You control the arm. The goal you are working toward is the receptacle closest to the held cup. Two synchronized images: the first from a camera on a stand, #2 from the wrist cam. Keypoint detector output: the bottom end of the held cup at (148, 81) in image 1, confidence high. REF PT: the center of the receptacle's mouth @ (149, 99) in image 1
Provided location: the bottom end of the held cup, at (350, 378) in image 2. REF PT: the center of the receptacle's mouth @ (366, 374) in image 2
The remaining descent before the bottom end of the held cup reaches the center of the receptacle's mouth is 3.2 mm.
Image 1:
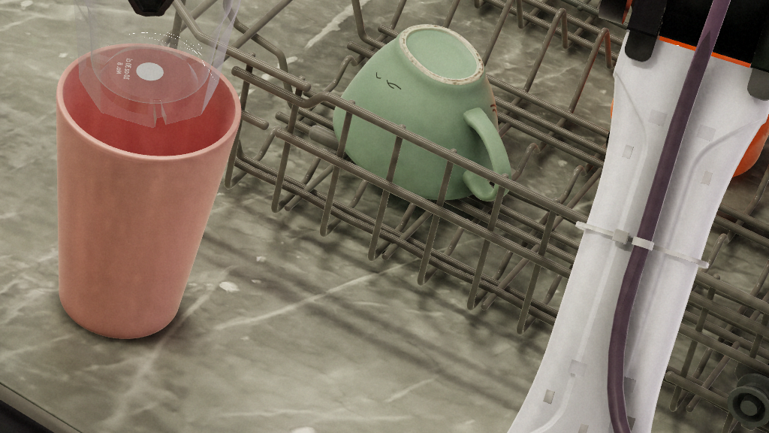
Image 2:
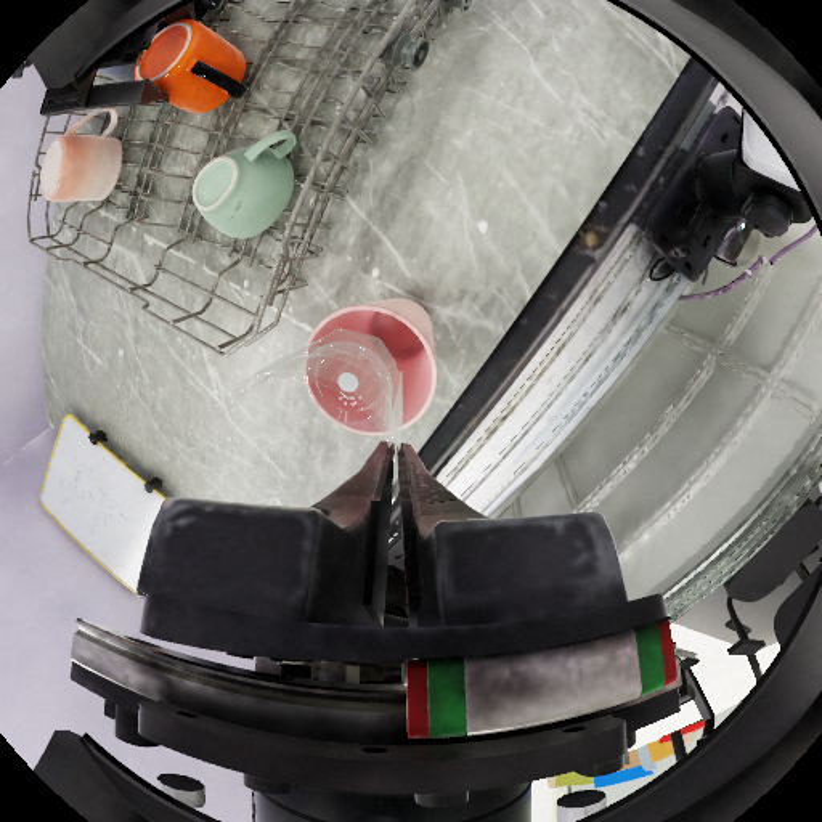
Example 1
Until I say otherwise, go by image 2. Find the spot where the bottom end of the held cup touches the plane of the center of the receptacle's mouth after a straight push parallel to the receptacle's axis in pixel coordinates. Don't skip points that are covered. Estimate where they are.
(351, 376)
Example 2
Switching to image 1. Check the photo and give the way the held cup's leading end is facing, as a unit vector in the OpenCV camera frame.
[-0.13, 0.72, 0.68]
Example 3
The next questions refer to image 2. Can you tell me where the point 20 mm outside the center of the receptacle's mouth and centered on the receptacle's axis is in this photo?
(357, 386)
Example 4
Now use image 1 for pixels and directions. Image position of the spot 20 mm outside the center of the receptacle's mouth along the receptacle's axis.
(154, 66)
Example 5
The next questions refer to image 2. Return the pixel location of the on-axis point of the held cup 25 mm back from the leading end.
(340, 395)
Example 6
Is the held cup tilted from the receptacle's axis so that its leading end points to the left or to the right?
Left
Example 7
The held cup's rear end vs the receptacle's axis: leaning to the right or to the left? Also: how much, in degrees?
3° right
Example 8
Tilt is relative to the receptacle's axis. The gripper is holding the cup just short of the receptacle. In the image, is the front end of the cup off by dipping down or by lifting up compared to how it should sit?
up
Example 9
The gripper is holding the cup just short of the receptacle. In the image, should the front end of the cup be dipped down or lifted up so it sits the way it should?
down
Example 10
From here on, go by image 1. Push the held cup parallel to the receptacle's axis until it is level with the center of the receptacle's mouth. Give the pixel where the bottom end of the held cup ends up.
(148, 86)
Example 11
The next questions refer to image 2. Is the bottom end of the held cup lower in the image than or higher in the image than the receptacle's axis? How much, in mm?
2 mm lower
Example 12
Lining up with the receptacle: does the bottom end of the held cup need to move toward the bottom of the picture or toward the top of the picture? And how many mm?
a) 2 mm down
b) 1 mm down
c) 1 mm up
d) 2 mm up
d
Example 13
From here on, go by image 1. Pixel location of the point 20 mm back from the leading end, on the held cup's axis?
(152, 49)
